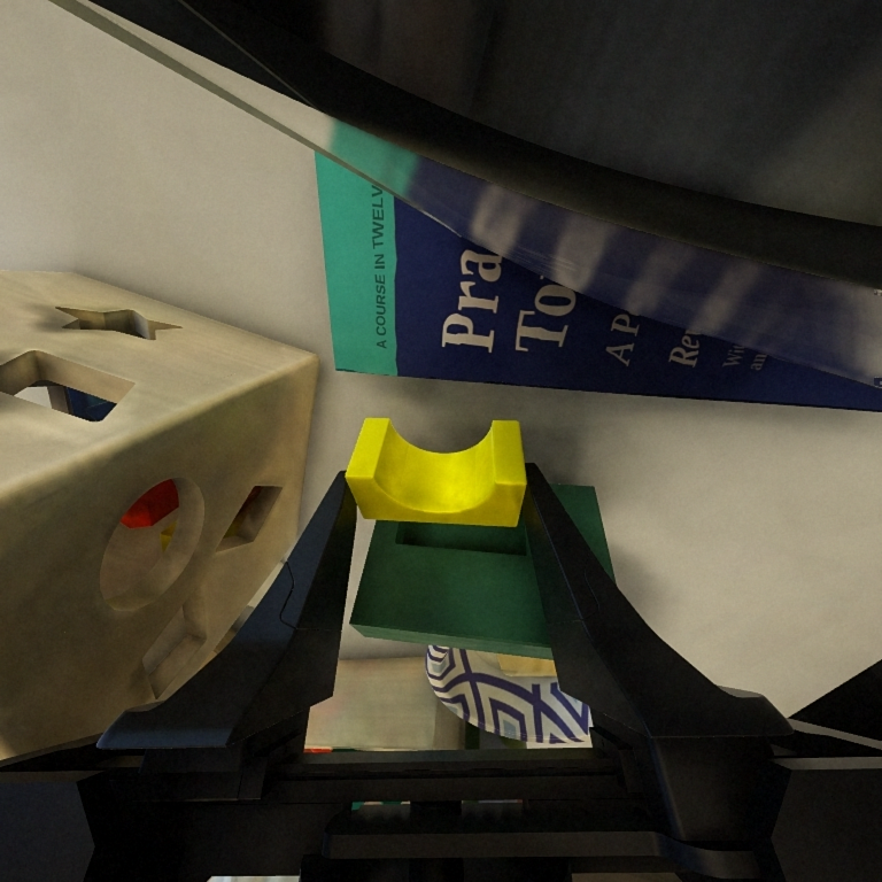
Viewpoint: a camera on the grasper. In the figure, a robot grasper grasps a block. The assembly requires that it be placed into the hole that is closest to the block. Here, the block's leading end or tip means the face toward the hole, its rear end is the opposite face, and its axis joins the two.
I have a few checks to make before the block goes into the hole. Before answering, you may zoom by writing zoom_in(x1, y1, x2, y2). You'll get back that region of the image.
zoom_in(300, 330, 600, 630)
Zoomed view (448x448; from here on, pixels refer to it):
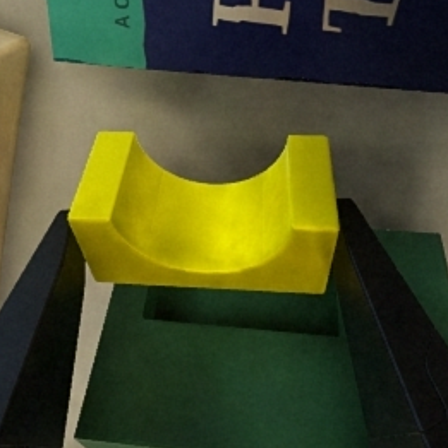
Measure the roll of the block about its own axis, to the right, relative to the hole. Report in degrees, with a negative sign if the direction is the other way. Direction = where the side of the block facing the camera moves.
+2
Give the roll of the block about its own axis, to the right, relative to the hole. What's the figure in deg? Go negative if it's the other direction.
+2
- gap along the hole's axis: 24.7 mm
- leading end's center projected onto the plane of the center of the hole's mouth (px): [215, 283]
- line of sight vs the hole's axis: 27°
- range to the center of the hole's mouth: 15.8 cm
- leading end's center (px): [211, 242]
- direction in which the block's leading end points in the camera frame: [0.05, 0.69, 0.72]
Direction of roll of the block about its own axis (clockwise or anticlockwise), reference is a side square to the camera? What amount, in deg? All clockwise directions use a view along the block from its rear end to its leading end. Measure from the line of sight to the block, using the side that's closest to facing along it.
clockwise, 9°
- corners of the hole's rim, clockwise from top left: [160, 231], [342, 243], [349, 338], [141, 319]
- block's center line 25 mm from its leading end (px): [206, 182]
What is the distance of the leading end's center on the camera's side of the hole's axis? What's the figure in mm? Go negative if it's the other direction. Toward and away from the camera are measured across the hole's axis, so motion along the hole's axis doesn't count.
+0.8
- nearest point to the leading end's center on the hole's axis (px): [247, 238]
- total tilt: 3°
